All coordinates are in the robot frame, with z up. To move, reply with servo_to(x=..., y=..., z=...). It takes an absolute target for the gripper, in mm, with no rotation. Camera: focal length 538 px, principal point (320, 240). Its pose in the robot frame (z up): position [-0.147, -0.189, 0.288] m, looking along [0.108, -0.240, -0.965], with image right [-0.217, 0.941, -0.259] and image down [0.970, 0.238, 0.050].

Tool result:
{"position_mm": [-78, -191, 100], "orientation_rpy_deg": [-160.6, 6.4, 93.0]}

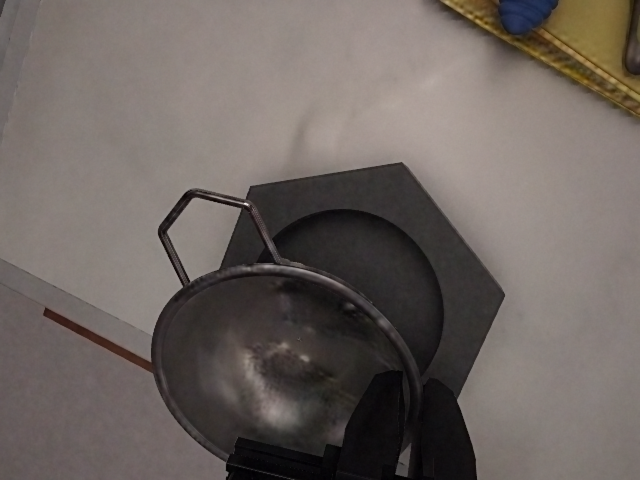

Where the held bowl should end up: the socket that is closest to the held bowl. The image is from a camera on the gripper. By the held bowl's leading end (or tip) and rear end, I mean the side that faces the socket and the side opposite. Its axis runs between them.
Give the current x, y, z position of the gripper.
[-78, -191, 100]
